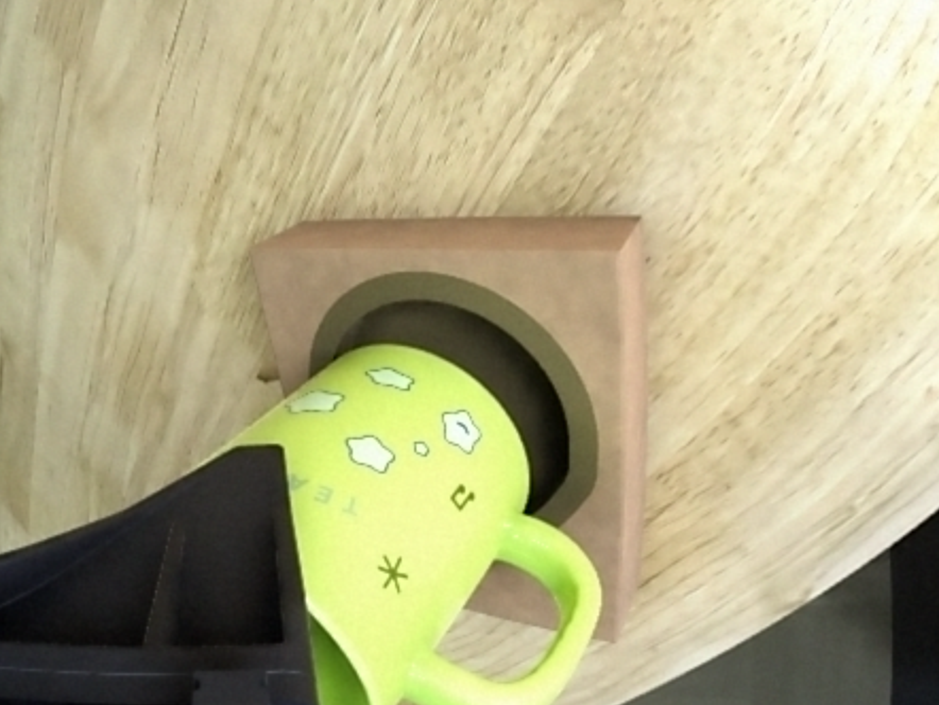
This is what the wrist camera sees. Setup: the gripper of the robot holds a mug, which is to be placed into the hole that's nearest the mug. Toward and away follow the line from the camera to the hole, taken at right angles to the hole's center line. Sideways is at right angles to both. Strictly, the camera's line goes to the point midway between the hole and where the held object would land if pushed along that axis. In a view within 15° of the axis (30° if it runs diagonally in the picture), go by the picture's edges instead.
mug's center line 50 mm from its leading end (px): (335, 540)
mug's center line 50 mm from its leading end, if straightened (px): (336, 540)
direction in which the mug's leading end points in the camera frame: [0.55, -0.36, 0.75]
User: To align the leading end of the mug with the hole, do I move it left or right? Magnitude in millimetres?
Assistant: right, 0.4 mm
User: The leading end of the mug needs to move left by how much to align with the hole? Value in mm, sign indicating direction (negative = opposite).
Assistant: -0.4
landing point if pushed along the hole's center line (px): (422, 445)
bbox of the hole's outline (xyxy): [330, 300, 569, 528]
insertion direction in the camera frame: [0.55, -0.35, 0.76]
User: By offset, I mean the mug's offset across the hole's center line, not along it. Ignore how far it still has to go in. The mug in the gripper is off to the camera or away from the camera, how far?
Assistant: Away from the camera, 14.1 mm.
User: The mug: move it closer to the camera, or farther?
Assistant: Closer
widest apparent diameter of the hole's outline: 264 px
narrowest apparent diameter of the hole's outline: 198 px
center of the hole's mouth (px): (442, 423)
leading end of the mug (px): (417, 450)
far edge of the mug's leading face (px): (368, 505)
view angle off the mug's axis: 46°
